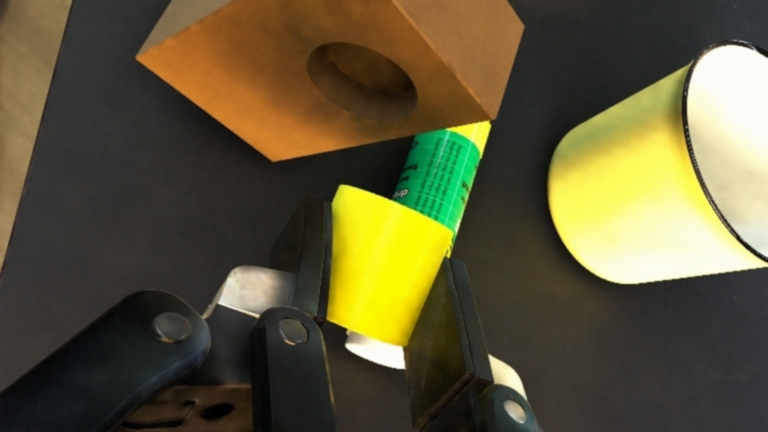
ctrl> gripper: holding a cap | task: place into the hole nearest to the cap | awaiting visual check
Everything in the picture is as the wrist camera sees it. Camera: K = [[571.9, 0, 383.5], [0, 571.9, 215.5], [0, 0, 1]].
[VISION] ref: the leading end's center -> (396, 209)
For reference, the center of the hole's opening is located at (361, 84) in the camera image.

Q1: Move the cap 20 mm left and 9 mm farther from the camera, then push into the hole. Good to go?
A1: No. Swing the cap's tail end 18° closer to the camera, pivoting on its leading end. Then make that move, and slide it straight in.
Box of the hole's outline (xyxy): [306, 42, 417, 121]
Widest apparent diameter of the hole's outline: 118 px
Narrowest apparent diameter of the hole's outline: 67 px
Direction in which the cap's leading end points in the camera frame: [0.39, -0.92, 0.08]
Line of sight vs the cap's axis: 84°
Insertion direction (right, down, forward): [0.32, -0.87, 0.38]
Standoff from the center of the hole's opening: 36 mm
